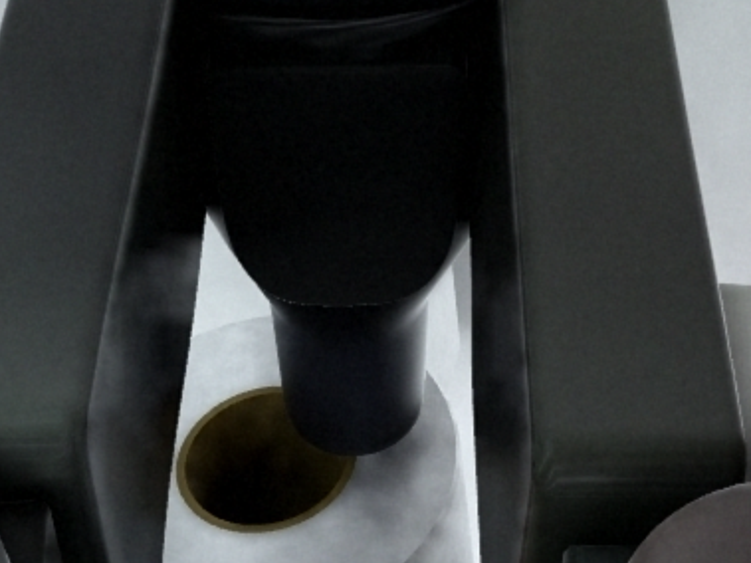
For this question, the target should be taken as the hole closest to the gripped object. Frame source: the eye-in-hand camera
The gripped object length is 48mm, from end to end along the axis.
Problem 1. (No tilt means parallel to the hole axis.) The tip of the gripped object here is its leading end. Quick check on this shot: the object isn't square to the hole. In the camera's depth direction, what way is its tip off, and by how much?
Away from the camera, 11°

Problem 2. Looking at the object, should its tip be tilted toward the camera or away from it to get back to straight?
toward

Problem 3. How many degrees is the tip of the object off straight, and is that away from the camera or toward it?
11°, away from the camera

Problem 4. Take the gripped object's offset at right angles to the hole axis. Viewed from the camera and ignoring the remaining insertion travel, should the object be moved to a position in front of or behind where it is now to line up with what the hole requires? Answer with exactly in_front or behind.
in_front

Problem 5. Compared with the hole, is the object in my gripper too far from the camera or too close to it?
It's too far from the camera.

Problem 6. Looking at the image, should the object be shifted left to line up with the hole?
Yes

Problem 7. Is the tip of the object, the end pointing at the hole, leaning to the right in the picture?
No

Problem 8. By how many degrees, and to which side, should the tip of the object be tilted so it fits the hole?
4° to the right

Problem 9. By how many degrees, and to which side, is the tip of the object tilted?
4° to the left
